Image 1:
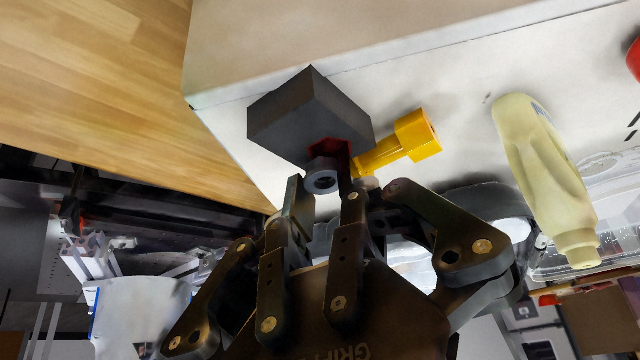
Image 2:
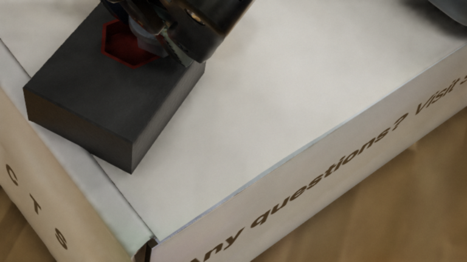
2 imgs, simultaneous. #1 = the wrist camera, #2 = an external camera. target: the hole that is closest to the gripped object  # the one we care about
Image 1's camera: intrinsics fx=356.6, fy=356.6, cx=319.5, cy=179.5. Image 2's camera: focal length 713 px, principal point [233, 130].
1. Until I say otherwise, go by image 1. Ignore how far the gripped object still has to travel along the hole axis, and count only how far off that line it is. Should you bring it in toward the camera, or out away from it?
In toward the camera
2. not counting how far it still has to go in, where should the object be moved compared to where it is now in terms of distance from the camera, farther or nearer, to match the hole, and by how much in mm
nearer, 8.9 mm
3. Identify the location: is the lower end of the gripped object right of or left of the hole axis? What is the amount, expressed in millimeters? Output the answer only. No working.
5.8 mm left
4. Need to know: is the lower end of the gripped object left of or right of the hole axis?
Left
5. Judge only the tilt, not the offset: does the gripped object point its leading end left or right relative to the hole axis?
Left
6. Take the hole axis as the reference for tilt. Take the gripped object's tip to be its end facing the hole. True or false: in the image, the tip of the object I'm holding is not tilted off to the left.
False
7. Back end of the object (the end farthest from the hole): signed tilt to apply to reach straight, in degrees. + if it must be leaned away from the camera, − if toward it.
5°
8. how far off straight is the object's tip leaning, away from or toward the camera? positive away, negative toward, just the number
+5°
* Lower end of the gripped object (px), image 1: [321, 166]
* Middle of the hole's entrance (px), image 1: [329, 151]
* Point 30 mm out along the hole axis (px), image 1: [336, 198]
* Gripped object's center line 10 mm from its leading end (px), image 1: [324, 180]
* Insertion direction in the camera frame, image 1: [-0.10, -0.86, 0.49]
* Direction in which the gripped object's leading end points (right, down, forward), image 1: [-0.16, -0.80, 0.57]
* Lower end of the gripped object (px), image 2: [163, 36]
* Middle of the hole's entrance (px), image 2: [134, 39]
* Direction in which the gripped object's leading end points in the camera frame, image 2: [-0.02, 0.56, 0.83]
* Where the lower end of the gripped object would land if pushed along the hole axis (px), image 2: [162, 43]
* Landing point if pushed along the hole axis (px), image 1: [320, 160]
